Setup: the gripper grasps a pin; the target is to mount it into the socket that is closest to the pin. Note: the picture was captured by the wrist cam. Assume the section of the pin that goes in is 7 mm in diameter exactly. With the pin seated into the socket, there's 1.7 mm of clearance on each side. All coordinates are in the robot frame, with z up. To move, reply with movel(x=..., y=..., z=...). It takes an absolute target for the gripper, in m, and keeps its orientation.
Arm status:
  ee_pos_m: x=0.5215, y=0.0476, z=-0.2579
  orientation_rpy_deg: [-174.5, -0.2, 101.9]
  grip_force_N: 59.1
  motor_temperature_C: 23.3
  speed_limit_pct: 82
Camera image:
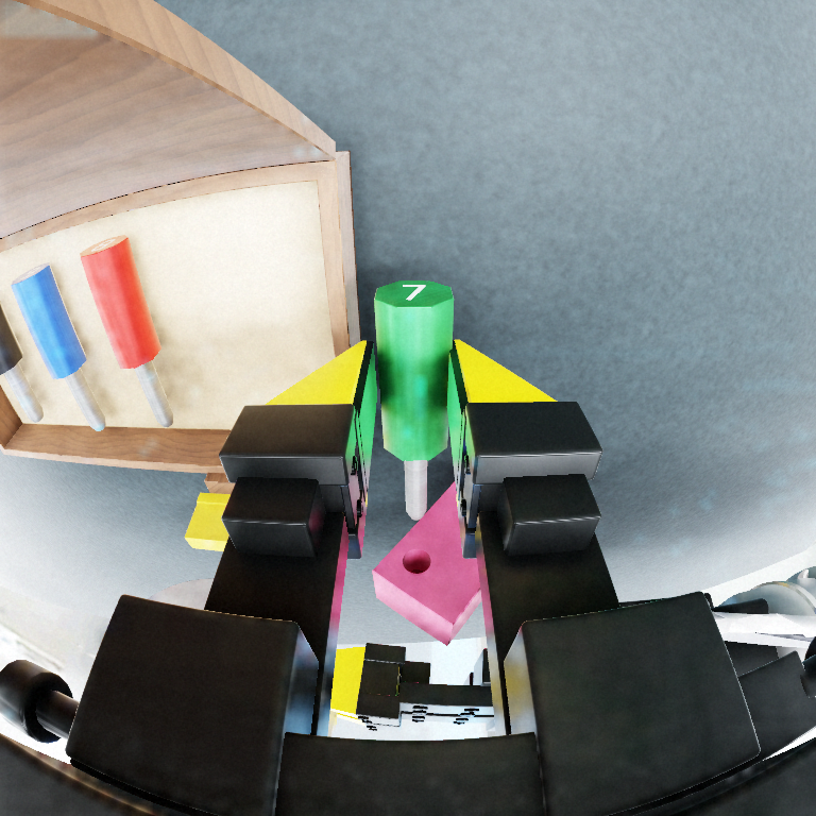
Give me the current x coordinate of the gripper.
0.5215
